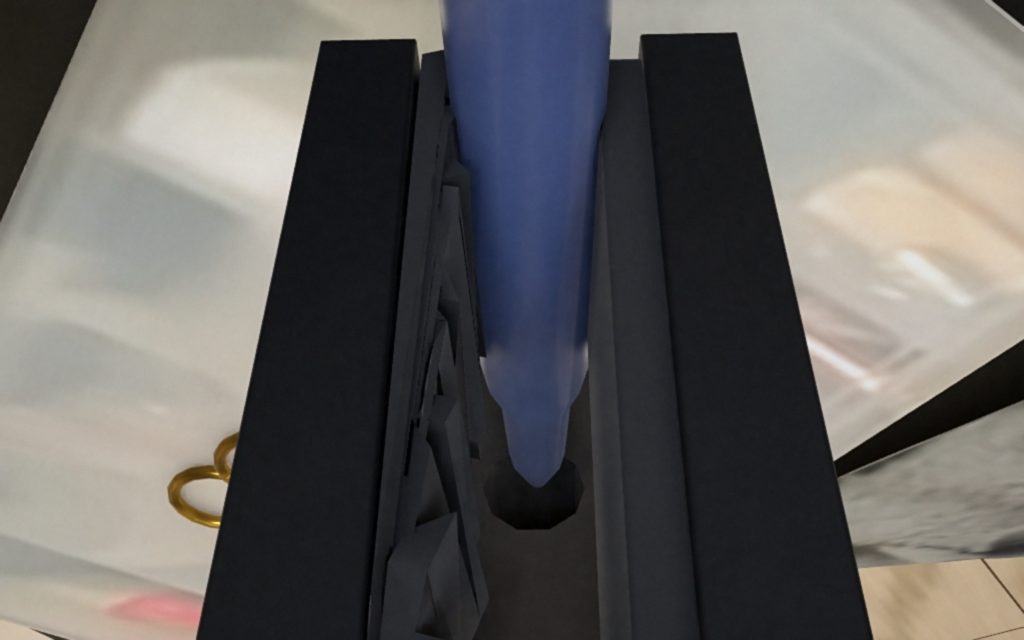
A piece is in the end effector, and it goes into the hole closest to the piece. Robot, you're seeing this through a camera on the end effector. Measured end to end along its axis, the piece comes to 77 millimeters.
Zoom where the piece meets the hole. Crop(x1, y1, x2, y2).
crop(310, 190, 760, 640)
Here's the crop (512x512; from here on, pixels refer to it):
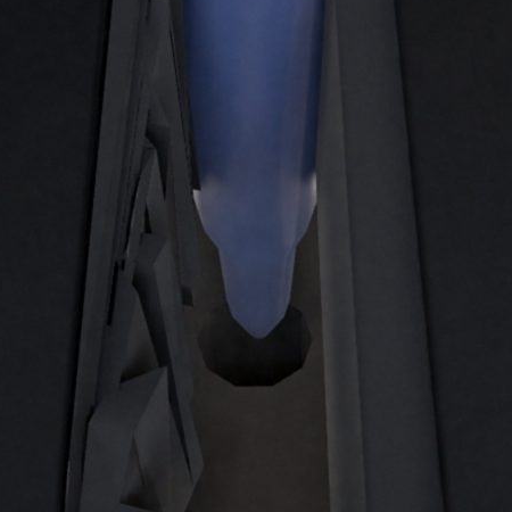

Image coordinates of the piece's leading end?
(258, 329)

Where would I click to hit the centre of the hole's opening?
(254, 339)

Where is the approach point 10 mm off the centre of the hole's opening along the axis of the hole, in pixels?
(251, 279)

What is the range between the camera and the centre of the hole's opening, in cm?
12.3 cm

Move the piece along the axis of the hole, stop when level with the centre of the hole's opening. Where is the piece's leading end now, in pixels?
(259, 340)

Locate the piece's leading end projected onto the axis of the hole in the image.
(254, 328)

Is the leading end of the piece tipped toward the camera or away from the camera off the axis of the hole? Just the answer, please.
away

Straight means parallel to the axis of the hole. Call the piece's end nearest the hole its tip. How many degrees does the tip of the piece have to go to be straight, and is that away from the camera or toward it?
13°, toward the camera

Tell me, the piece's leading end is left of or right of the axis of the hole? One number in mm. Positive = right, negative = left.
0

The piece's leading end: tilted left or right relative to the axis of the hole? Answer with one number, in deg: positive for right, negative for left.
0
